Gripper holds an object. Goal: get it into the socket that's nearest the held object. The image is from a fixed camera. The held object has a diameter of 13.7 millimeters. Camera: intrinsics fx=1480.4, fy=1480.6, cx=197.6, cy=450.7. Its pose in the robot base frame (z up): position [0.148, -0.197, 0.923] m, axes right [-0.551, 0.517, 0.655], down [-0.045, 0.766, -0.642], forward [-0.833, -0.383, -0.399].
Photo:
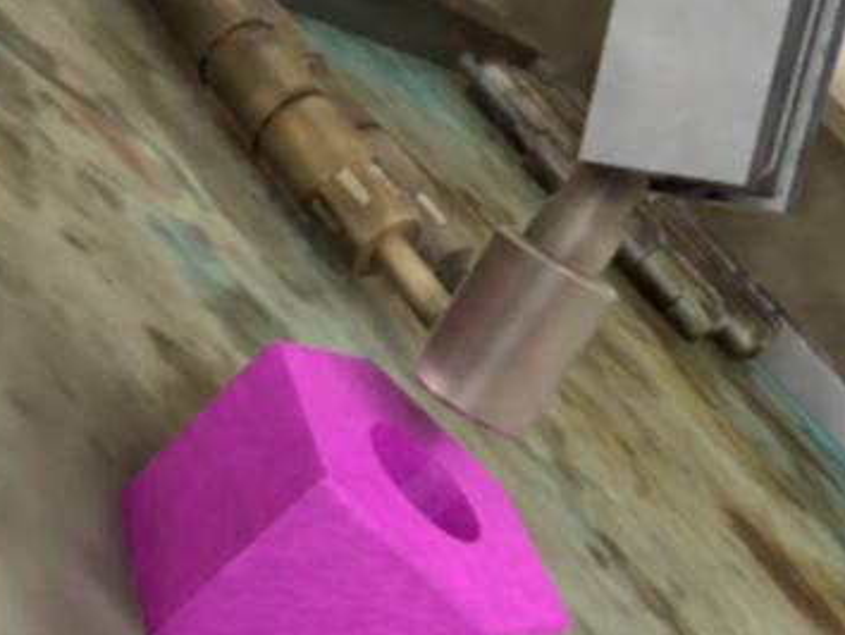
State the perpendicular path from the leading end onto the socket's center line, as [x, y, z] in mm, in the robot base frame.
[8.3, 6.0, 0.0]
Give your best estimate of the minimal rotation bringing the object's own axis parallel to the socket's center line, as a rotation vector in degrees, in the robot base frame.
[-16, -1, 0]
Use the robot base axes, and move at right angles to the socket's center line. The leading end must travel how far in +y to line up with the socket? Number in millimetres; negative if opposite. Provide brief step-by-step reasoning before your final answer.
Move down in the image ≈ 3.1 mm, along [-0.31, 0.95, 0.00]
Move away from the camera ≈ -9.8 mm, along [-0.95, -0.31, 0.00]
y: 3.1 × 0.95 + -9.8 × -0.31 = 6.0 mm
Final answer: 6.0
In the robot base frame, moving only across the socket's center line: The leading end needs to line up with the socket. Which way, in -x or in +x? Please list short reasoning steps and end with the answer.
Move down in the image ≈ 3.1 mm, along [-0.31, 0.95, 0.00]
Move away from the camera ≈ -9.8 mm, along [-0.95, -0.31, 0.00]
x: 3.1 × -0.31 + -9.8 × -0.95 = 8.3 mm
Final answer: +x
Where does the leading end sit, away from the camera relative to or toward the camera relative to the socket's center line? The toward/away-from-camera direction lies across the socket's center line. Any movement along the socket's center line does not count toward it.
Away
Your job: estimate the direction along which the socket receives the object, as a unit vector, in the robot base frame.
[0.00, 0.00, -1.00]
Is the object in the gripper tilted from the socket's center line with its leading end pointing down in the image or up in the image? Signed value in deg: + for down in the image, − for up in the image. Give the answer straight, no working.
15
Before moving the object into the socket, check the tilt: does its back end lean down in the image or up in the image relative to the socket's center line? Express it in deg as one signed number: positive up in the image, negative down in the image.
15
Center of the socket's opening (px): (425,481)
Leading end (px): (466,403)
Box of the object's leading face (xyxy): [408, 366, 524, 441]
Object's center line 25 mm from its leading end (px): (602,189)
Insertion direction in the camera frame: [-0.66, 0.64, 0.40]
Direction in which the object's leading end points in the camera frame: [-0.48, 0.83, 0.29]
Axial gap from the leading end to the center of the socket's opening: 5.7 mm
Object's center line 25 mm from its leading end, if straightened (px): (655,233)
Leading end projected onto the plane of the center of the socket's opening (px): (426,439)
